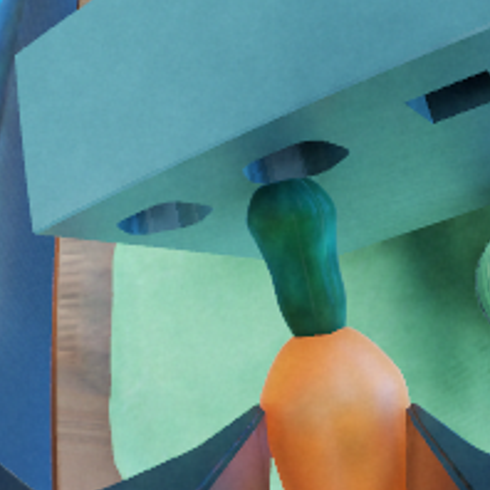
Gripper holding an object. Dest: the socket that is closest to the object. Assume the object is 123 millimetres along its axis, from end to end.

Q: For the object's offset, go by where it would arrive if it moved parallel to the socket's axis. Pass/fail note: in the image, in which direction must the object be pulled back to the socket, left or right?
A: Right
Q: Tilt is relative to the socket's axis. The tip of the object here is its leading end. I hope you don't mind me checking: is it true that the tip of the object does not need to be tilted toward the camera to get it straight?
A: Yes
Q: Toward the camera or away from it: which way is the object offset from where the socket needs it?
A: Away
